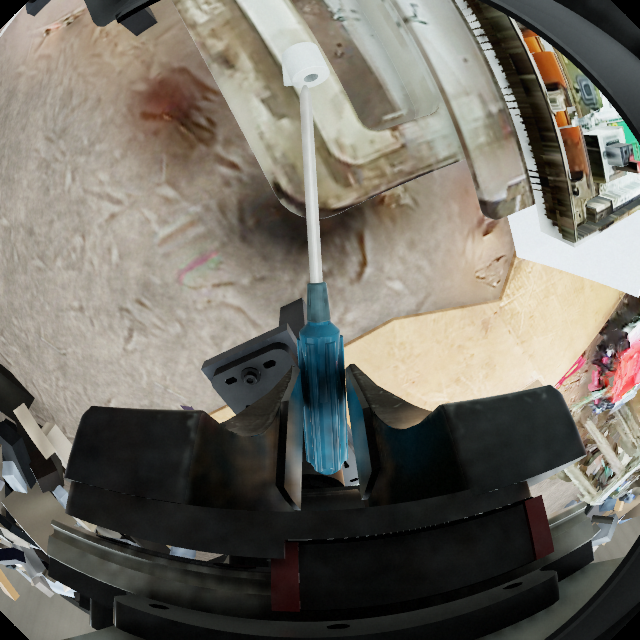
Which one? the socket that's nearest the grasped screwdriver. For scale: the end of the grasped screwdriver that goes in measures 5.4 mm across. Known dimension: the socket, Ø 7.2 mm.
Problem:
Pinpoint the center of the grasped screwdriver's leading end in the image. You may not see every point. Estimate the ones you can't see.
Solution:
(304,85)

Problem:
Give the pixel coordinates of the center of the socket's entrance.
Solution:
(311,77)

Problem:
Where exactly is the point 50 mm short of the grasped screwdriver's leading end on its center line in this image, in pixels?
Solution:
(310,182)

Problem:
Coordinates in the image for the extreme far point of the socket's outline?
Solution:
(312,81)

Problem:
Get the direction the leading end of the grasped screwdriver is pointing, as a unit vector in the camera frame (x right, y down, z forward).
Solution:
[-0.05, -0.97, -0.25]

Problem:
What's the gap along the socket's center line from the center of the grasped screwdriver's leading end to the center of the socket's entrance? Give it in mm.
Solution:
3.2 mm

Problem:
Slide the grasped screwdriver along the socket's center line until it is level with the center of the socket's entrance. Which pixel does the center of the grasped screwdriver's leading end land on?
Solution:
(302,80)

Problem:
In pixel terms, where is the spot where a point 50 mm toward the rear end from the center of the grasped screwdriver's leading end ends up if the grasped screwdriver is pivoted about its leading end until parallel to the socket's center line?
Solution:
(340,176)

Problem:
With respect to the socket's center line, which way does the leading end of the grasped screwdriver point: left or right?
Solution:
Right

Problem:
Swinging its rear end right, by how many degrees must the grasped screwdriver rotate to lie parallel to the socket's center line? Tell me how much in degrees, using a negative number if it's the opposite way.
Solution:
15.5
